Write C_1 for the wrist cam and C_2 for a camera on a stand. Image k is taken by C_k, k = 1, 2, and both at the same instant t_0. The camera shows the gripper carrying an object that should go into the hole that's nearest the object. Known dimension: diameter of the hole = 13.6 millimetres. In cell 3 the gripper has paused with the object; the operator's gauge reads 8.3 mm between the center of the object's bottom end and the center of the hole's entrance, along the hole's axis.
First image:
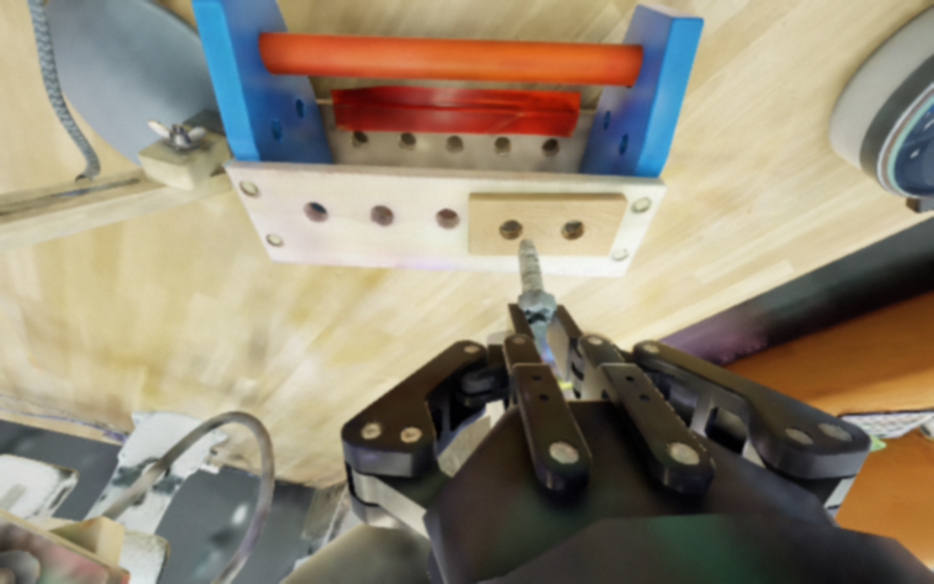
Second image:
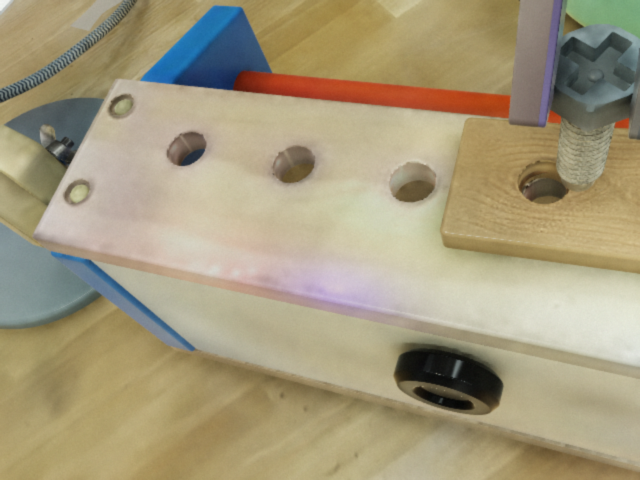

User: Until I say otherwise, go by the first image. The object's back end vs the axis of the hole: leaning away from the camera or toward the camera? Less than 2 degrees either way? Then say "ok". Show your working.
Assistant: Leading end at (526, 243)
50 mm back along its center line: (536, 314)
If it were straight, that would be at (535, 308)
The difference has a component of 7.4 px away from the camera
At about 1.33 px/mm, that's 7.4 / 1.33 = 5.6 mm
Its back end leans asin(5.6 / 50) = 6° that way, so its leading end points toward the camera
So: Away
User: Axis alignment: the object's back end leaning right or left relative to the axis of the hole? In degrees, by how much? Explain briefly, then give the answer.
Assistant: Leading end at (526, 243)
50 mm back along its center line: (536, 314)
If it were straight, that would be at (535, 308)
The difference has a component of 0.5 px right
At about 2.1 px/mm, that's 0.5 / 2.1 = 0.2 mm
Its back end leans asin(0.2 / 50) = 0° that way
So: 0 degrees
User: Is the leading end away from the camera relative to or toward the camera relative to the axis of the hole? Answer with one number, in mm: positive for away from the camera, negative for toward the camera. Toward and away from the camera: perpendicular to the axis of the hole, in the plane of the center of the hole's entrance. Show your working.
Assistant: The first image: leading end at (526, 243), hole at (511, 230)
The second image: leading end at (577, 178), hole at (544, 181)
Let g be the gap along the axis, d the offset away from the first image's camera, and s the offset to the right in the first image
s ≈ 7.9 mm
In the first image it looks 8.4 mm out along the axis: 0.59 g + 0.81 d - 0.03 s = 8.4
In the second image it looks 1.0 mm out along the axis: 0.53 g - 0.85 d + 0.07 s = 1.0
Solving: g = 8.3 mm, d = 4.6 mm
So: +4.6
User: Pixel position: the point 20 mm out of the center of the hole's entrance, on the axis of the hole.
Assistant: (513, 251)
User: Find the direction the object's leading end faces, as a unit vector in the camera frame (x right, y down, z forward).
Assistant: [0.01, -0.79, 0.61]
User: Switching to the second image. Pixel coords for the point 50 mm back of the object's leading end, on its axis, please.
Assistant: (596, 65)
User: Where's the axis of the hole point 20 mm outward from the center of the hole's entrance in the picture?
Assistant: (545, 139)
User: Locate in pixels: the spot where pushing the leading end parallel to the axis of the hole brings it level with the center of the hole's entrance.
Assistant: (576, 194)
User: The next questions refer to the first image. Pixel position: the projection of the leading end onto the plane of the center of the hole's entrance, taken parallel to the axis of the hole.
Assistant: (525, 234)
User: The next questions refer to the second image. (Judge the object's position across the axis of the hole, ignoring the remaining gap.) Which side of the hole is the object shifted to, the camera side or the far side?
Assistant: The camera side, 3.7 mm.
